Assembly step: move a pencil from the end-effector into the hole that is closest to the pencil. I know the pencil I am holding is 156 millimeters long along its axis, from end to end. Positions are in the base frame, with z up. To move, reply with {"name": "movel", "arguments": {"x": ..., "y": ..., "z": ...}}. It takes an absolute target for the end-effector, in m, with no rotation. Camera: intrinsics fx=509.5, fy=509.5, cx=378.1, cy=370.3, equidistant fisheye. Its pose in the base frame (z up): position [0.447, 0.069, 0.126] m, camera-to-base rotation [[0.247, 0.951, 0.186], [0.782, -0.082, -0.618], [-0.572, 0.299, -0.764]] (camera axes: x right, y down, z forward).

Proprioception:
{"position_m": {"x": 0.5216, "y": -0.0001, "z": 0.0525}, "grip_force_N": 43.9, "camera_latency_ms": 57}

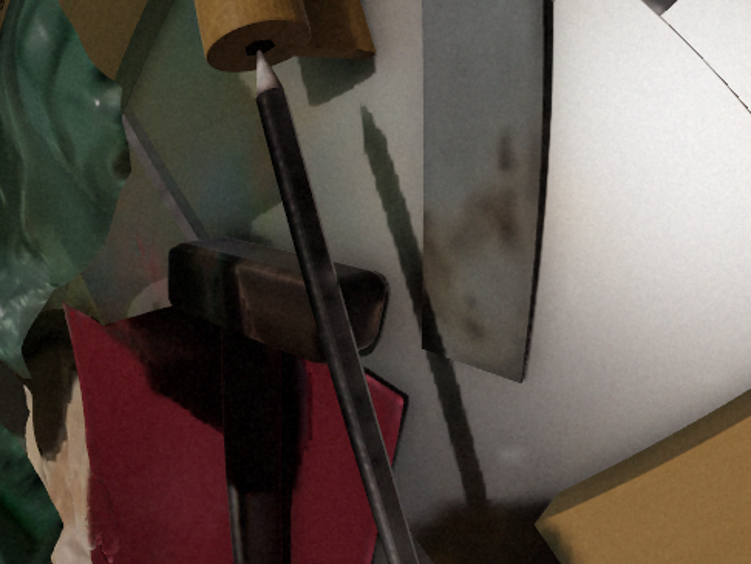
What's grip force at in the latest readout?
43.9 N
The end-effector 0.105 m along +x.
{"name": "movel", "arguments": {"x": 0.6266, "y": -0.0001, "z": 0.0525}}
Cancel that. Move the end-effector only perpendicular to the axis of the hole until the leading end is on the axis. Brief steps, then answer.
Now at {"x": 0.5216, "y": -0.0001, "z": 0.0525}
Move by {"x": 0.0000, "y": -0.0064, "z": -0.0069}
x: 0.5216 + 0.0000 = 0.5216
y: -0.0001 - 0.0064 = -0.0065
z: 0.0525 - 0.0069 = 0.0456
So: {"name": "movel", "arguments": {"x": 0.5216, "y": -0.0065, "z": 0.0456}}
